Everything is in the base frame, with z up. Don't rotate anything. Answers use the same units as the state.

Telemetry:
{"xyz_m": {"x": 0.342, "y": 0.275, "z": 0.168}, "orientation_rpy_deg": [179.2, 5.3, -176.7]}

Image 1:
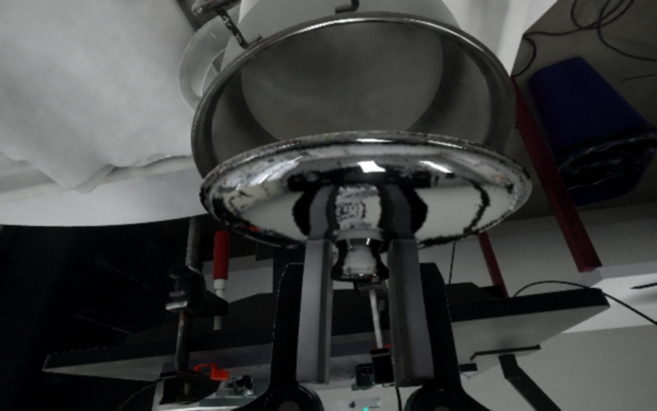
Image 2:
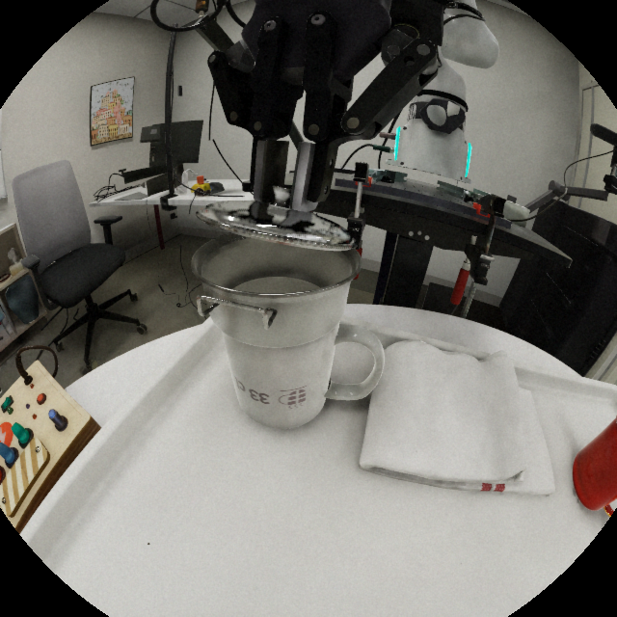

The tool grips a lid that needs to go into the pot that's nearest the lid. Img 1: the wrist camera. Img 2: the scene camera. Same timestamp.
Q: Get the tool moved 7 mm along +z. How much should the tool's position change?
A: {"x": 0.000, "y": 0.000, "z": 0.007}
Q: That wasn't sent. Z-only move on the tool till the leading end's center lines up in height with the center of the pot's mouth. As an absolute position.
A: {"x": 0.342, "y": 0.275, "z": 0.154}
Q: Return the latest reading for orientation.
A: [179.2, 5.3, -176.7]
